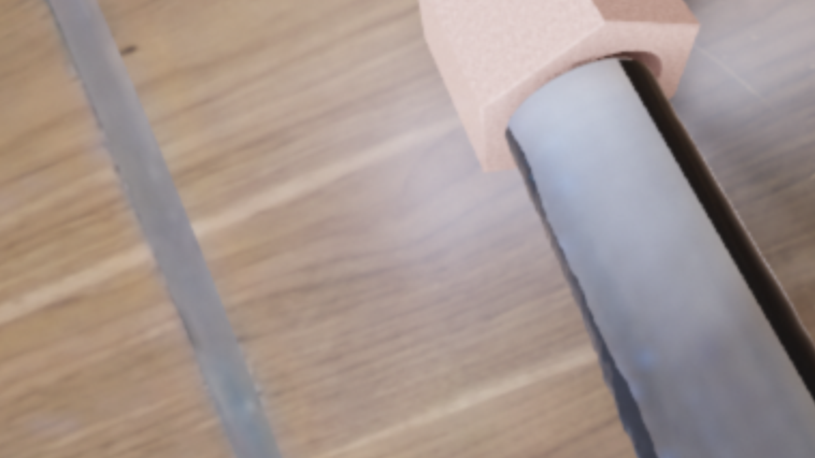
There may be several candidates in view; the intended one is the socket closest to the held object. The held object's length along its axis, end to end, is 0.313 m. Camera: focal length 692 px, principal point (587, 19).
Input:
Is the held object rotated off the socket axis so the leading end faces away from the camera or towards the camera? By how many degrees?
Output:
0°
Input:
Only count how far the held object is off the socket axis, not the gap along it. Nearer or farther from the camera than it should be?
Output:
nearer
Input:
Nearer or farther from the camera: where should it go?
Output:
farther
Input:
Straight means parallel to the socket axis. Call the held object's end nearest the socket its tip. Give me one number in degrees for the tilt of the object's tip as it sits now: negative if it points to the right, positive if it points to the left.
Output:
-2°
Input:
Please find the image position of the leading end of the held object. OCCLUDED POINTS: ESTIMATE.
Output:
(578, 103)
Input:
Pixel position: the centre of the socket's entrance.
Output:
(590, 101)
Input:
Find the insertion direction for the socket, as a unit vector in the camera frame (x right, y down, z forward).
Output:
[-0.45, -0.74, 0.51]
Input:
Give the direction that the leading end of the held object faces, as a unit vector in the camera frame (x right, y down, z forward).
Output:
[-0.42, -0.75, 0.51]
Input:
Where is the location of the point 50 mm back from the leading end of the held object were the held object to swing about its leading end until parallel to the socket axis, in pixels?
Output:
(664, 259)
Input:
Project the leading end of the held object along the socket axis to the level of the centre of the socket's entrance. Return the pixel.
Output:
(575, 98)
